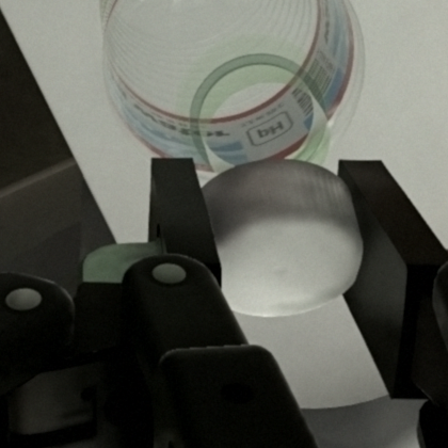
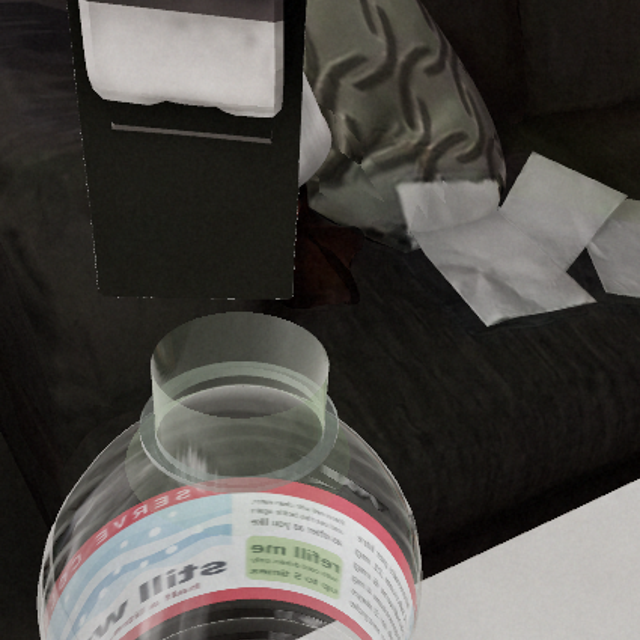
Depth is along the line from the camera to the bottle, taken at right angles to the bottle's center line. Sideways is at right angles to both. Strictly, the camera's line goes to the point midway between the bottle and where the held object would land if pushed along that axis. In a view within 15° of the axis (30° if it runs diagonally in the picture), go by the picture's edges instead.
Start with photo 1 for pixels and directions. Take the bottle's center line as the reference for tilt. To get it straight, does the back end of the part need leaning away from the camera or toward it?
Toward the camera
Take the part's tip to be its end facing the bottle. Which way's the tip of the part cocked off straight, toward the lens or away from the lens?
Toward
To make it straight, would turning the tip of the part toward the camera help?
No
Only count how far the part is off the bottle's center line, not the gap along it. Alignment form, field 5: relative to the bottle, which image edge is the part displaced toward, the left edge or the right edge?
Left edge
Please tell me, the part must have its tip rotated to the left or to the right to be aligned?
To the left.
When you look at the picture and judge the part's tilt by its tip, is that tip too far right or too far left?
The tip is too far right.
